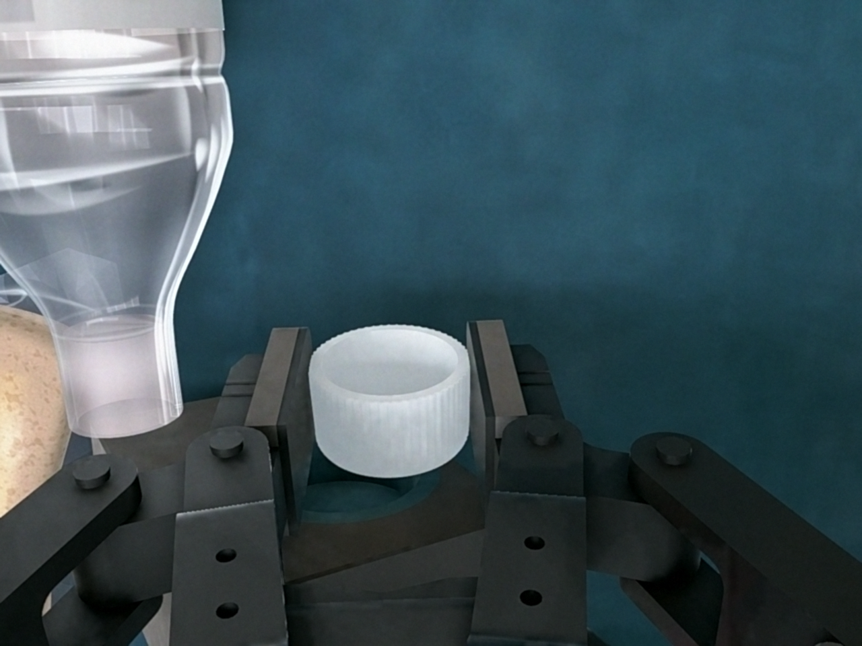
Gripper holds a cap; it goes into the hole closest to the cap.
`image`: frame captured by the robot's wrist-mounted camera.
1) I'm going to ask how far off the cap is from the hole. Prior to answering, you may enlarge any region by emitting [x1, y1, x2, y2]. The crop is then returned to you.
[90, 126, 610, 646]
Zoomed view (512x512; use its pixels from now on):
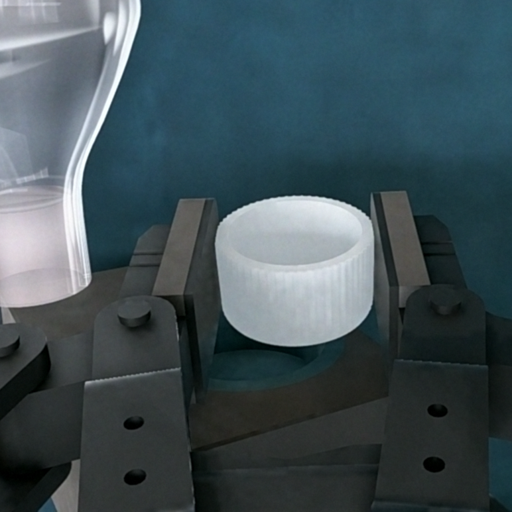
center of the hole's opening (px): (245,341)
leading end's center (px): (297,305)
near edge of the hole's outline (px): (243,380)
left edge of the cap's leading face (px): (223,309)
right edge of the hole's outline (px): (325,338)
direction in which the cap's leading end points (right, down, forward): [0.02, 0.90, 0.44]
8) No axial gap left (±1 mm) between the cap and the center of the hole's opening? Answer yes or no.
no
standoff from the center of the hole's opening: 9.3 mm
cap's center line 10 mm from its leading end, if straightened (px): (297,260)
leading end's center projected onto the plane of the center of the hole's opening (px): (298,346)
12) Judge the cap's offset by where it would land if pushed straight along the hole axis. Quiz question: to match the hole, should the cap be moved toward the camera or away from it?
Away from it
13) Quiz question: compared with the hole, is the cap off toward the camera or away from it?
Toward it
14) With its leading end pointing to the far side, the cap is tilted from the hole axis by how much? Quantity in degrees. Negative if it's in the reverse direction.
+9
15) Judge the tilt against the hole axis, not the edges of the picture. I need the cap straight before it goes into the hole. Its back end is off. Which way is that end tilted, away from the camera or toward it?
Toward the camera.
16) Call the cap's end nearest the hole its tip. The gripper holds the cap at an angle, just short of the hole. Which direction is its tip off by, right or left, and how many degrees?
Right, 2 degrees
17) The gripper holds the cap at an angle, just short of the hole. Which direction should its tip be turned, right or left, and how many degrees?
Left, 2 degrees
